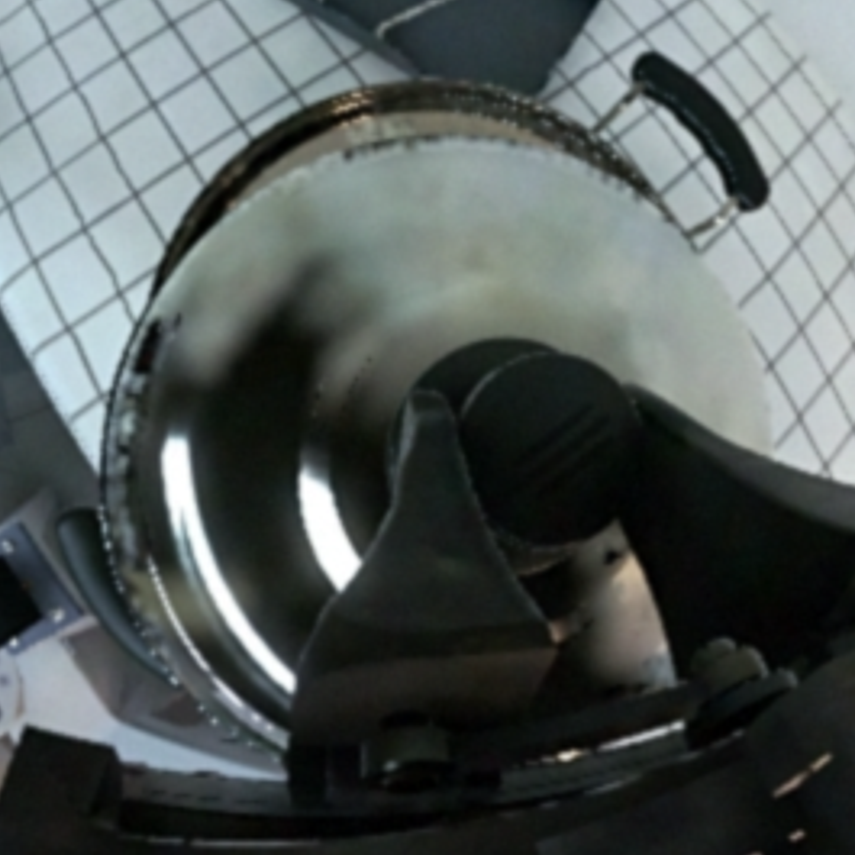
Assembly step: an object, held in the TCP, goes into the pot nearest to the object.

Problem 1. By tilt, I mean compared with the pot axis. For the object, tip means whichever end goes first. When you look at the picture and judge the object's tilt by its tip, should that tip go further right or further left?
The tip should go further right.
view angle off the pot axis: 10°
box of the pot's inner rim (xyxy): [147, 86, 707, 649]
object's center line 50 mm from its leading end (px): (516, 458)
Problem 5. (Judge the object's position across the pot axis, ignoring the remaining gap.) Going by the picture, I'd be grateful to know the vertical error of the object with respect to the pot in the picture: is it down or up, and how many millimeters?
Down, 31.3 mm
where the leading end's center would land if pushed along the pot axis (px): (442, 449)
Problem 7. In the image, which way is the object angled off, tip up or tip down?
Tip down
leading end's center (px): (464, 463)
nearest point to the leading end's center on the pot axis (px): (470, 358)
